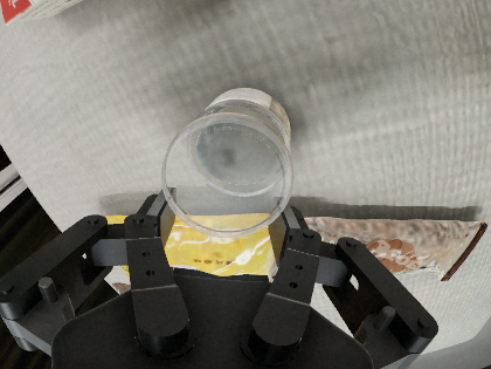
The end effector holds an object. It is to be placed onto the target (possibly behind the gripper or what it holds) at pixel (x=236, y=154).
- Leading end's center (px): x=227, y=177
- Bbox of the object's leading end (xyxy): [163, 112, 292, 231]
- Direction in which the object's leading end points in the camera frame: [0.07, -0.36, 0.93]
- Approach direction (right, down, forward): [0.27, -0.52, 0.81]
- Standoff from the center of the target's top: 21.8 mm
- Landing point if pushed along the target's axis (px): x=236, y=155
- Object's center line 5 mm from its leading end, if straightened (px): x=225, y=183
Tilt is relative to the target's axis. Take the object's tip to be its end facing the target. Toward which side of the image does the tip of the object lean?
Left
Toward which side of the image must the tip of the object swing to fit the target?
Right
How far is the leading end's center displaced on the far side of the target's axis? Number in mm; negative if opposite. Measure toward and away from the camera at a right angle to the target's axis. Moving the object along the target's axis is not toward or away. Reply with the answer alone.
+0.8
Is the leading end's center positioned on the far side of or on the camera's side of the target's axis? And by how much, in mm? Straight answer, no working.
0.8 mm to the far side
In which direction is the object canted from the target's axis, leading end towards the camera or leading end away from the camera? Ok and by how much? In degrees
15° away
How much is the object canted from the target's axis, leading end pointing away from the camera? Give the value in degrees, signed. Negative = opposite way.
+15
